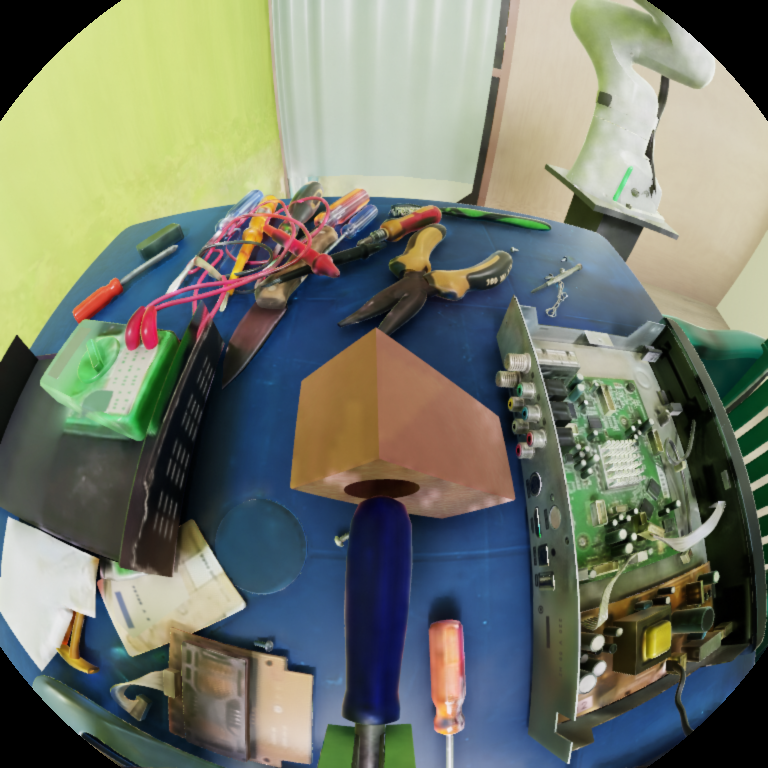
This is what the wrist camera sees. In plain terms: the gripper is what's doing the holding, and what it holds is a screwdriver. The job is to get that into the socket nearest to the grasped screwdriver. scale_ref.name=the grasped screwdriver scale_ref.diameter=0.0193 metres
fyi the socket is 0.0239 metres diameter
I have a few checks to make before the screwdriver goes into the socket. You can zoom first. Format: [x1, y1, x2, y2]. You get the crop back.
[240, 428, 580, 768]
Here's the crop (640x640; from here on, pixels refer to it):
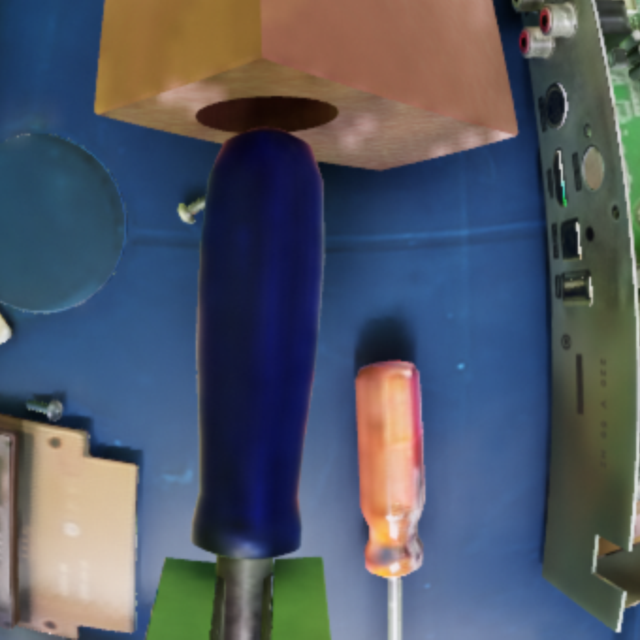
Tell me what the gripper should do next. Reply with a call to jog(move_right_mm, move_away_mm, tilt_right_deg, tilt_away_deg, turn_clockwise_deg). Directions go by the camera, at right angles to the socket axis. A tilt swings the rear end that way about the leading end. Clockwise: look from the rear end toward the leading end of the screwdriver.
jog(-0.1, -2.8, 4, 8, 0)
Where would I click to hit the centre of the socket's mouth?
(267, 117)
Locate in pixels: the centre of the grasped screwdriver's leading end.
(268, 135)
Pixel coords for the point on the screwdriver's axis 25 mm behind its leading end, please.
(260, 278)
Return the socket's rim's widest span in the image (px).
144
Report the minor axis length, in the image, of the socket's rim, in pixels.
38
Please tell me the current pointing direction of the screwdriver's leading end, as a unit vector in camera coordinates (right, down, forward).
[0.04, -0.74, 0.68]
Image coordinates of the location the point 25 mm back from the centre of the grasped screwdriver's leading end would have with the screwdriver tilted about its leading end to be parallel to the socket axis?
(272, 280)
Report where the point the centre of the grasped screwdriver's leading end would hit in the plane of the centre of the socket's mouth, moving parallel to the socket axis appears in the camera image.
(267, 121)
